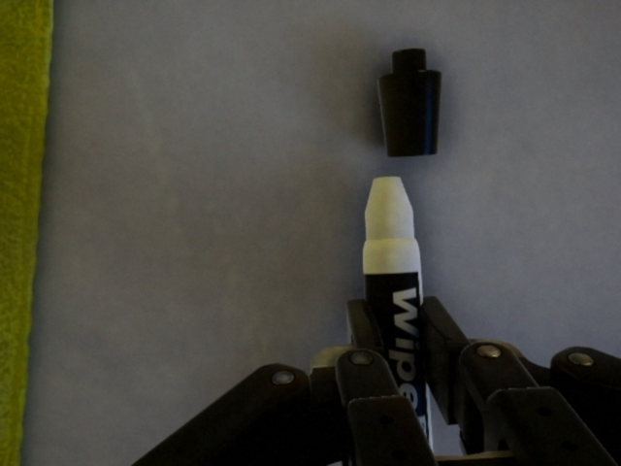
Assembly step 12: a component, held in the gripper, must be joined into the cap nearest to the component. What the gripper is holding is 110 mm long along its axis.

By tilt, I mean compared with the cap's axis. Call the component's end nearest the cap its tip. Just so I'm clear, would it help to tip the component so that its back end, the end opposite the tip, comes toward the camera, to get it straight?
No
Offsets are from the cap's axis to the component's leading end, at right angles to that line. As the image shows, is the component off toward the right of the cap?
No
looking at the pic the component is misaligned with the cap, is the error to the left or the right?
to the left
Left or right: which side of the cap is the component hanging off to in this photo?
left
